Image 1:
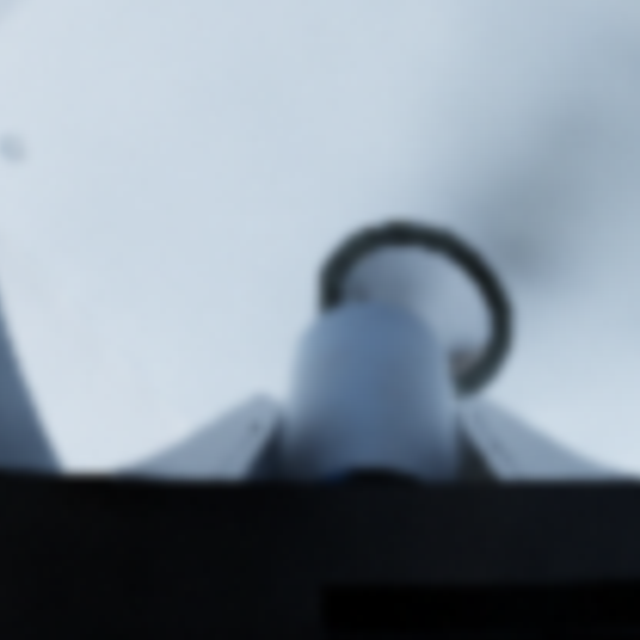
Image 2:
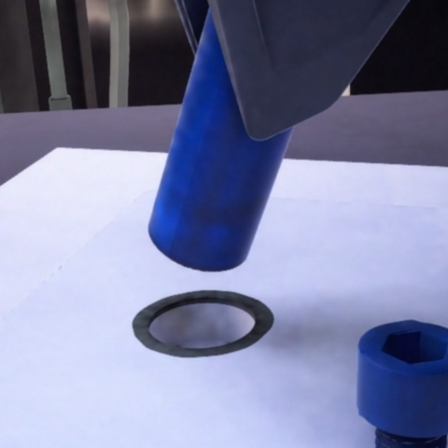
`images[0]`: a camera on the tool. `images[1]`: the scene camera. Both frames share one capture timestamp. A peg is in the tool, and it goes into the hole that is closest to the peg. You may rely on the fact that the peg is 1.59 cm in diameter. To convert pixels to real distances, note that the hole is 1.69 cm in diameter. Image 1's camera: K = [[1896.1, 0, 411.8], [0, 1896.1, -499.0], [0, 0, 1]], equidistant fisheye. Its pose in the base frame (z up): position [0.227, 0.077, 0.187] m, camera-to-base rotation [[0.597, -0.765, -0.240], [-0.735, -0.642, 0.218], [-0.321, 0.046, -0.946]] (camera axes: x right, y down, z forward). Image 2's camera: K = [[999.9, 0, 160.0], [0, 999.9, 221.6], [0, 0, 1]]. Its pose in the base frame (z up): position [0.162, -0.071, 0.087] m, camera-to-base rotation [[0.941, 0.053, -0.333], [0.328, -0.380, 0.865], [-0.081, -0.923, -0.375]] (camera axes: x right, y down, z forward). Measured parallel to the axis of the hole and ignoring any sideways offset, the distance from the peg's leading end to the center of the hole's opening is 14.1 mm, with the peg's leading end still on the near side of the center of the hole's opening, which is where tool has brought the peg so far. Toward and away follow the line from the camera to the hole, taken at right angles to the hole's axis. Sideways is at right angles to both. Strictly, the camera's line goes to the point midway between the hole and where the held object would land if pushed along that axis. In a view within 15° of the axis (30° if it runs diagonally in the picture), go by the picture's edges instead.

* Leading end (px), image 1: (369, 373)
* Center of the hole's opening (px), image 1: (413, 316)
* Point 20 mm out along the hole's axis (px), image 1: (347, 402)
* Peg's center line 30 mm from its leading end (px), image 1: (369, 476)
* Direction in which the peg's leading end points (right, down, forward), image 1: [-0.02, 0.15, 0.99]
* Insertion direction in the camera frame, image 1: [0.32, -0.05, 0.95]
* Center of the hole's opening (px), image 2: (201, 321)
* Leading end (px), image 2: (198, 239)
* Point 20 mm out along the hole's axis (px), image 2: (192, 204)
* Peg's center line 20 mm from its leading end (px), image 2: (233, 130)
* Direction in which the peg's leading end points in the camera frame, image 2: [-0.23, 0.78, 0.58]
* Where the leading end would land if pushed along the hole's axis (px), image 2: (204, 321)
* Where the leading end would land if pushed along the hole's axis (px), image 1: (414, 313)
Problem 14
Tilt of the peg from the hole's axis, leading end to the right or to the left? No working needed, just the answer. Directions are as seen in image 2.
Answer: Left
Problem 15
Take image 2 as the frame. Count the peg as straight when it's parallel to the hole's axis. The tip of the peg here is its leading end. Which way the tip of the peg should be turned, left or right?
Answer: It should be turned to the right.
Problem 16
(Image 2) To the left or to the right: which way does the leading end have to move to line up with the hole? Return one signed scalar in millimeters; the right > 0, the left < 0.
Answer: -0.4
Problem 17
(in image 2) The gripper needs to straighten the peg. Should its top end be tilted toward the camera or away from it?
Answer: away
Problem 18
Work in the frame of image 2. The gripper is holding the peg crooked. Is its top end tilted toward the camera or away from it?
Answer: toward
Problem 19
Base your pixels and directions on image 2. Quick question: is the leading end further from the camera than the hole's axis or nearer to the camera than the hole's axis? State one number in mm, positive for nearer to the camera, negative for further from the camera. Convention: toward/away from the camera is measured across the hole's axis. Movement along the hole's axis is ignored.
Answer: 0.0
